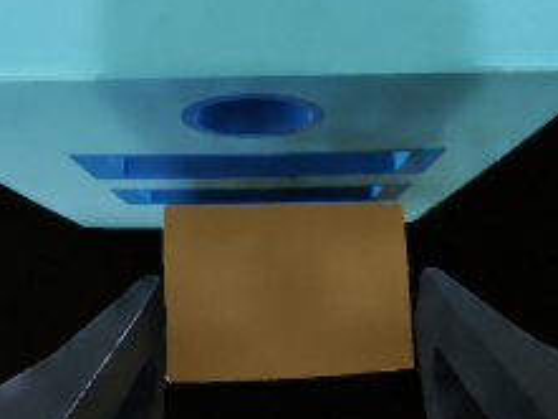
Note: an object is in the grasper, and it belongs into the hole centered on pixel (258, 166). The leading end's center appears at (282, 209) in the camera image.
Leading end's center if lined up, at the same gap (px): (258, 188)
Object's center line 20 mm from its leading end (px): (286, 306)
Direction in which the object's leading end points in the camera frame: [-0.04, -0.94, 0.34]
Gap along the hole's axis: 3.9 mm
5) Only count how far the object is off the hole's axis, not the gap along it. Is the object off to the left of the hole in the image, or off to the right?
It's off to the right.
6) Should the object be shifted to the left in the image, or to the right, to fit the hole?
It should be shifted to the left.
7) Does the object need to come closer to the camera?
Yes.
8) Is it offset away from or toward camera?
Away
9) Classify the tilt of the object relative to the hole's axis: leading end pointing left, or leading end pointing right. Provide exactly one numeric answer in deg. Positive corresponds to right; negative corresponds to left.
-1
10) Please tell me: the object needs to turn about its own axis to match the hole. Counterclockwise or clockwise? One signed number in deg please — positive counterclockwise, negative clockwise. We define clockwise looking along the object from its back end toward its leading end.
8
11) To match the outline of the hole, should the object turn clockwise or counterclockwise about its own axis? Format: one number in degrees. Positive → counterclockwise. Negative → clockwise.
8
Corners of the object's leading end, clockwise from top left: (163, 204), (403, 200), (384, 210), (165, 214)
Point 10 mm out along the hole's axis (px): (259, 224)
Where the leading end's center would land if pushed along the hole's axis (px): (281, 190)
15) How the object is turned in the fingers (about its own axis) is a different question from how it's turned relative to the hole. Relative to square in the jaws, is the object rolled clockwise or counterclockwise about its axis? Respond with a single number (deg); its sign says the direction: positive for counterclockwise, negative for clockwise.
-9
